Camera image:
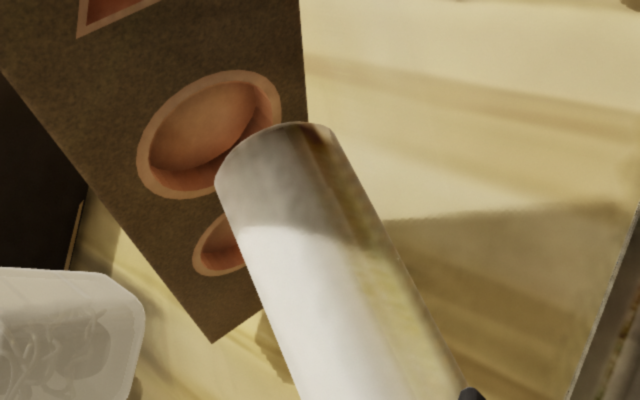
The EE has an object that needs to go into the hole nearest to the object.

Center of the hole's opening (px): [215, 139]
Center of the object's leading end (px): [272, 155]
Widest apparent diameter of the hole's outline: 139 px
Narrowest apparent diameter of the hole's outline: 90 px
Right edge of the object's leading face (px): [323, 128]
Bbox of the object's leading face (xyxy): [217, 118, 323, 186]
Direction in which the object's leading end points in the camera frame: [-0.41, -0.84, 0.35]
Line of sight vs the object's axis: 62.4 degrees
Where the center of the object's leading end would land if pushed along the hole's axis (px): [245, 124]
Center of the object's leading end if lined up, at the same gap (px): [241, 172]
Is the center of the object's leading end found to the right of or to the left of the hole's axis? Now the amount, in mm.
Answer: 12 mm right
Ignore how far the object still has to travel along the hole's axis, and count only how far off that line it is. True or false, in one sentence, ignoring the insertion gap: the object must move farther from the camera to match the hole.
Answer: False, it must not move farther from the camera.
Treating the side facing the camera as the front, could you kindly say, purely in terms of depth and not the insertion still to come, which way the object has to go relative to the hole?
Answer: Toward the front
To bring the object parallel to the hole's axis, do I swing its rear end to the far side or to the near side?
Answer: Near side
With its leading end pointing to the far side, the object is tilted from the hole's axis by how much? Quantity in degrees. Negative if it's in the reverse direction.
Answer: -5.3
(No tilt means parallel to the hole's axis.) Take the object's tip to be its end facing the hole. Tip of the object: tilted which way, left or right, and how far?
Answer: 14.1° to the right
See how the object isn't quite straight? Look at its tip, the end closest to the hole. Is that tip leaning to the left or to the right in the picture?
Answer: Right
